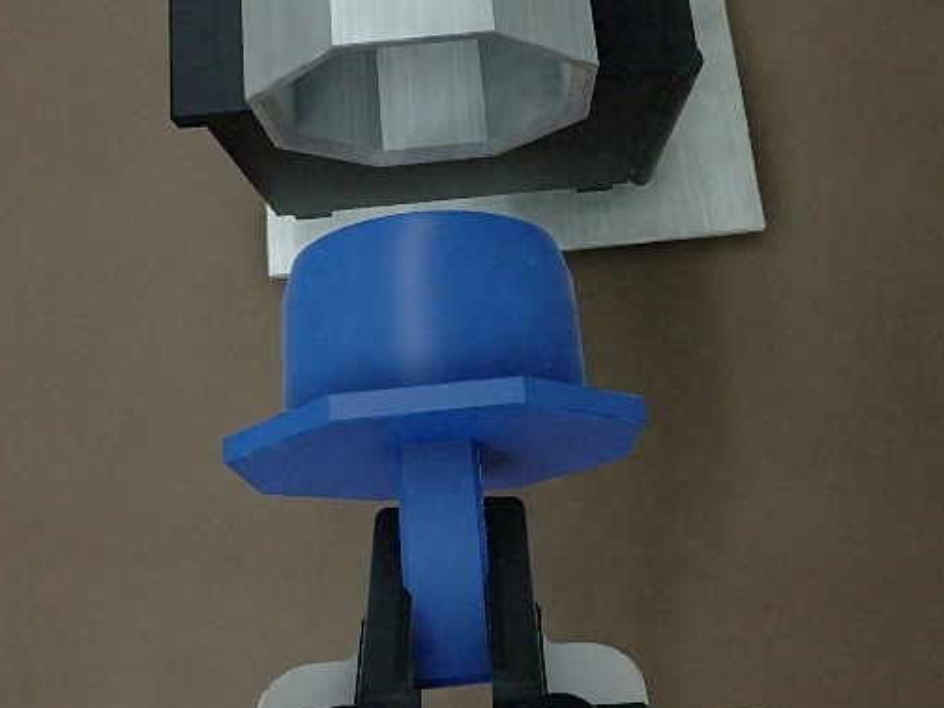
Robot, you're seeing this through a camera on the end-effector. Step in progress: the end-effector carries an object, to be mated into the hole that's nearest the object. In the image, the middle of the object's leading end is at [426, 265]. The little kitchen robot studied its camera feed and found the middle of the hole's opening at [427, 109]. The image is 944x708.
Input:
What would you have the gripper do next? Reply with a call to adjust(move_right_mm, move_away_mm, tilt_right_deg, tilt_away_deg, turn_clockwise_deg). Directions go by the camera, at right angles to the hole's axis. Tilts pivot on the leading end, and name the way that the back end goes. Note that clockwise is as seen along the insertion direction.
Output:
adjust(2.4, -4.7, 0, 9, 0)
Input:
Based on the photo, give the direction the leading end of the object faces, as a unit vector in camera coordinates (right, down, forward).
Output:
[-0.10, -0.89, 0.44]
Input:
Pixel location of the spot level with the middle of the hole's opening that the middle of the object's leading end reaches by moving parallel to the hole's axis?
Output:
[415, 120]
